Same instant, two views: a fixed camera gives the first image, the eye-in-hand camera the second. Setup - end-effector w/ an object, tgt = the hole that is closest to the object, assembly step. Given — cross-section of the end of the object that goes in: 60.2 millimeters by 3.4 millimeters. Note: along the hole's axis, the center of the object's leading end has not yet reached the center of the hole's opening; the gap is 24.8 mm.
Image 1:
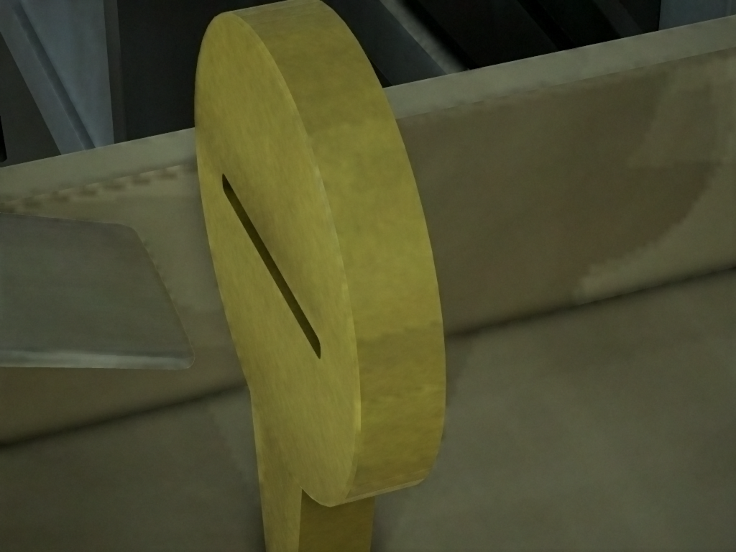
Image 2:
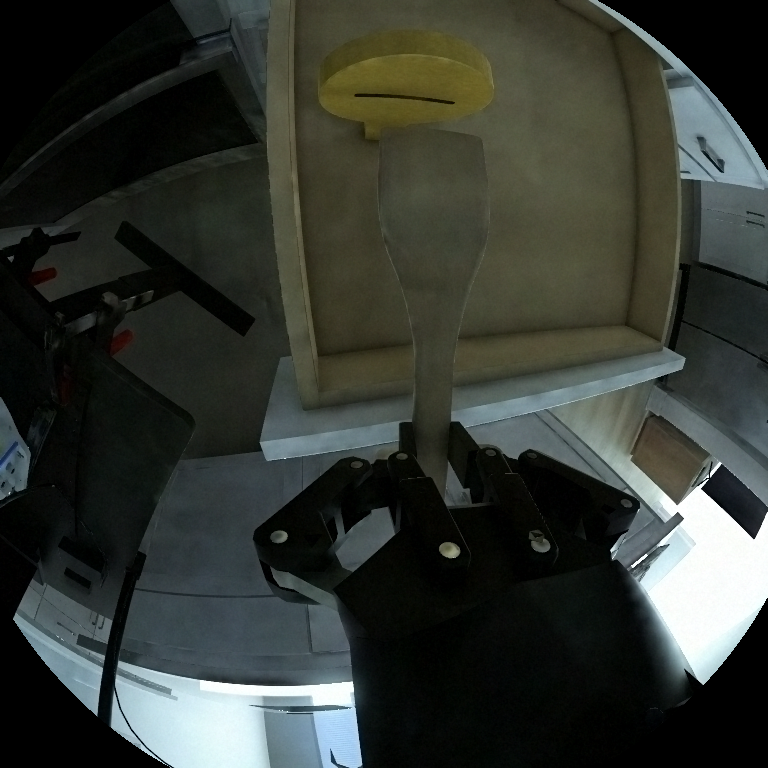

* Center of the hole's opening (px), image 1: (269, 262)
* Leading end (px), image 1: (167, 293)
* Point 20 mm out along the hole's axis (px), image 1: (175, 283)
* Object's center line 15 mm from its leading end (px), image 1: (92, 290)
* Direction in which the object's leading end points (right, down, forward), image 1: [0.94, 0.05, 0.34]
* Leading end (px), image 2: (432, 129)
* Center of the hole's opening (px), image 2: (406, 97)
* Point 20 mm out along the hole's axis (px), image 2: (408, 124)
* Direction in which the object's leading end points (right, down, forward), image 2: [0.01, -0.98, -0.22]
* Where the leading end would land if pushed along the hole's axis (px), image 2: (429, 94)
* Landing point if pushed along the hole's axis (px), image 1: (287, 266)
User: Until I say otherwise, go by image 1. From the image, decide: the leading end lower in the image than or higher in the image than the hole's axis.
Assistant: Lower
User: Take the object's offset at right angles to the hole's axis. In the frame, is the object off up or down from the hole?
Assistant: down
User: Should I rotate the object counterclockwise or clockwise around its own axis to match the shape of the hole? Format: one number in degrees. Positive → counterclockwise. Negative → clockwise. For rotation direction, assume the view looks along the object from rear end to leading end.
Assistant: -10
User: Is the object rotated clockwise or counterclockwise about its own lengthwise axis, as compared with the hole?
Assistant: Counterclockwise
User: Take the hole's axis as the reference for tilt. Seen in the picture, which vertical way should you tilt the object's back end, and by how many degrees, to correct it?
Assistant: Down, 15°
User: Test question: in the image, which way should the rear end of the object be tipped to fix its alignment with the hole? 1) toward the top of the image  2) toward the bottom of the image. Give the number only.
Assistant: 2
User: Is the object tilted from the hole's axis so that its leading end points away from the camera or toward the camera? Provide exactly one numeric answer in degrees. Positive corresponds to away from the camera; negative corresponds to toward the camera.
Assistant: 4
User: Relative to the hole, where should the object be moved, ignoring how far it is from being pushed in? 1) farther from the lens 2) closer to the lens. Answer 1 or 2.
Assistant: 1
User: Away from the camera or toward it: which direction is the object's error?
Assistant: Toward the camera.
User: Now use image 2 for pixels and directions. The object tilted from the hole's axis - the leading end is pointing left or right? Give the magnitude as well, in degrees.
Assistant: 1° right
